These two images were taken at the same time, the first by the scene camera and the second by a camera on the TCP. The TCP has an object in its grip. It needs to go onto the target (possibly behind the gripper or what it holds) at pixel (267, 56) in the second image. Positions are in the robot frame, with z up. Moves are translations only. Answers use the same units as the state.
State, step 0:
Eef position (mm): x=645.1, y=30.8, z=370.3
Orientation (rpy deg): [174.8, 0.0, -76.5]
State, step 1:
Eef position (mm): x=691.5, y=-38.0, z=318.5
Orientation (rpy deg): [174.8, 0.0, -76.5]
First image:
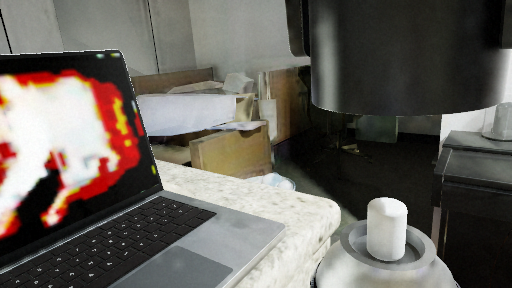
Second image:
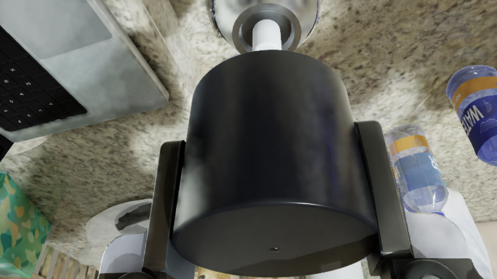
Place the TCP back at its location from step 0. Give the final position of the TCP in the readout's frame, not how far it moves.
x=645.1, y=30.8, z=370.3
